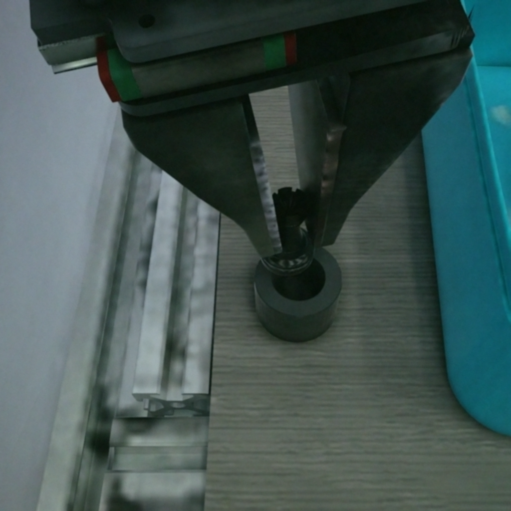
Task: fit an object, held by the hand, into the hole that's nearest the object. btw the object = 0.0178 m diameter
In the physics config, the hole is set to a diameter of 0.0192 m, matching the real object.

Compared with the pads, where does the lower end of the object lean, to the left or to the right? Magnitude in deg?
left, 6°
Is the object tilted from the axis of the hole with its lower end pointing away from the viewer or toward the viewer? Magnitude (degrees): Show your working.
Lower end at [286, 254]
20 mm back along its center line: [288, 216]
If it were straight, that would be at [287, 218]
The difference has a component of 2.1 px away from the viewer
At about 2.73 px/mm, that's 2.1 / 2.73 = 0.8 mm
Its upper end leans asin(0.8 / 20) = 2° that way, so its lower end points toward the viewer
Answer: toward, 2°
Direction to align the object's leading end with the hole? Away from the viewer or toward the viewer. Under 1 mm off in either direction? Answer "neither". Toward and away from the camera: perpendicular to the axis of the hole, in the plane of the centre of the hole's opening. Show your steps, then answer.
Lower end at [286, 254], hole at [298, 276]
Gap along the axis ≈ 16.6 mm
Pushed straight in, it lands at [285, 279]
Its miss has a component of 3.8 px toward the viewer
Scale that way ≈ 2.46 px/mm
Offset = 3.8 / 2.46 = 1.5 mm
Answer: away
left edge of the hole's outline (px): [271, 274]
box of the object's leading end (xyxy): [260, 233, 313, 277]
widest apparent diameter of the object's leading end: 53 px
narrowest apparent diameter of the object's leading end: 44 px
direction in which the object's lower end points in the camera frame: [0.02, 0.56, 0.83]
